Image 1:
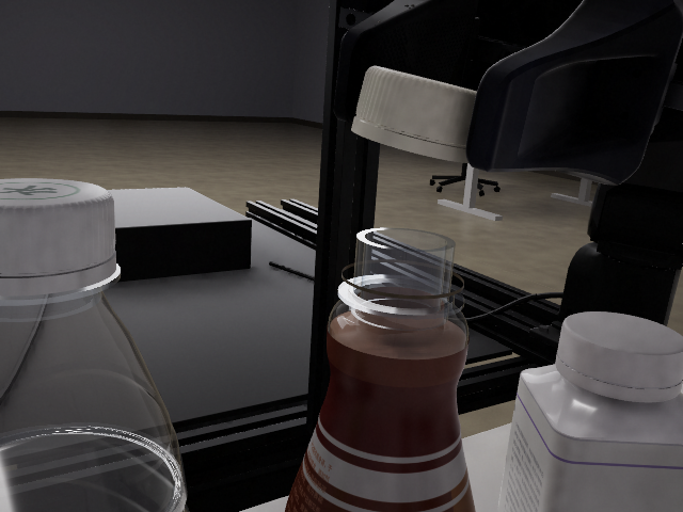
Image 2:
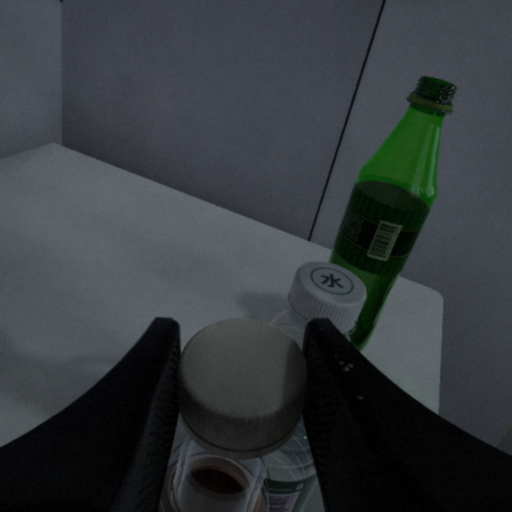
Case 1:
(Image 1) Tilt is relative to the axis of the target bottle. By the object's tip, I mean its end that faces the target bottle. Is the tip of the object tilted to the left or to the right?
The tip is tilted to the left.
